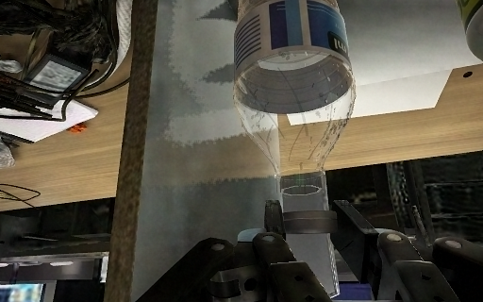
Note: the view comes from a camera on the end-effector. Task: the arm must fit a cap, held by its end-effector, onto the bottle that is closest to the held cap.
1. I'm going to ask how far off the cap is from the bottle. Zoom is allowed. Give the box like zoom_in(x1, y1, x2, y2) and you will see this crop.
zoom_in(240, 170, 340, 270)
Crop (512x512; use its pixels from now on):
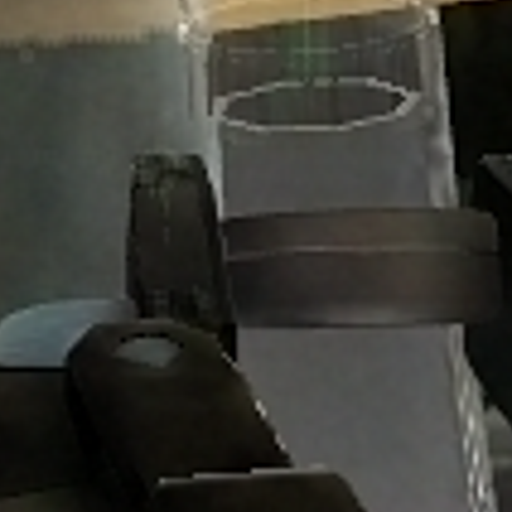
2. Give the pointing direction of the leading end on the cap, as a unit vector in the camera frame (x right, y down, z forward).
[-0.02, -0.97, 0.25]
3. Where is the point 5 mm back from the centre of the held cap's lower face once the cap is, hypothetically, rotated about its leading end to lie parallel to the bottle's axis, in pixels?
(353, 274)
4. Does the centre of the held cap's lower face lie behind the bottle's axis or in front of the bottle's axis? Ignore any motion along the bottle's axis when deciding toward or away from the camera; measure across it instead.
In front
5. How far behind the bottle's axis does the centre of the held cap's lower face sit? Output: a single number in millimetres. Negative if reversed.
-4.0
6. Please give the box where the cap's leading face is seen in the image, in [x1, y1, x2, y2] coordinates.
[207, 207, 495, 230]
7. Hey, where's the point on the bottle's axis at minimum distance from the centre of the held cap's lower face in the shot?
(323, 228)
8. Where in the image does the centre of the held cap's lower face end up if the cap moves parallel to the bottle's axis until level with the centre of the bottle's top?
(337, 95)
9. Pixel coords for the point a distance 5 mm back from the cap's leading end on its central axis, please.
(352, 274)
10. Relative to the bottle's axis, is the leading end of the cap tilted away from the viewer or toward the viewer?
Toward
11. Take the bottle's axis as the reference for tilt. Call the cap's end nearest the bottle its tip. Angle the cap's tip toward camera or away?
away
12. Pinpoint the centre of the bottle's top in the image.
(312, 106)
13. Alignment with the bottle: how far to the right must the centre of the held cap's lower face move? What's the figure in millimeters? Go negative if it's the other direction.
-2.5
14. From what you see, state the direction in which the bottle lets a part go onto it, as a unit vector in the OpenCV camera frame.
[-0.02, -0.93, 0.36]
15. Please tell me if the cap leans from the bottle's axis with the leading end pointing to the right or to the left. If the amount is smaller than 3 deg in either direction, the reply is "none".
none
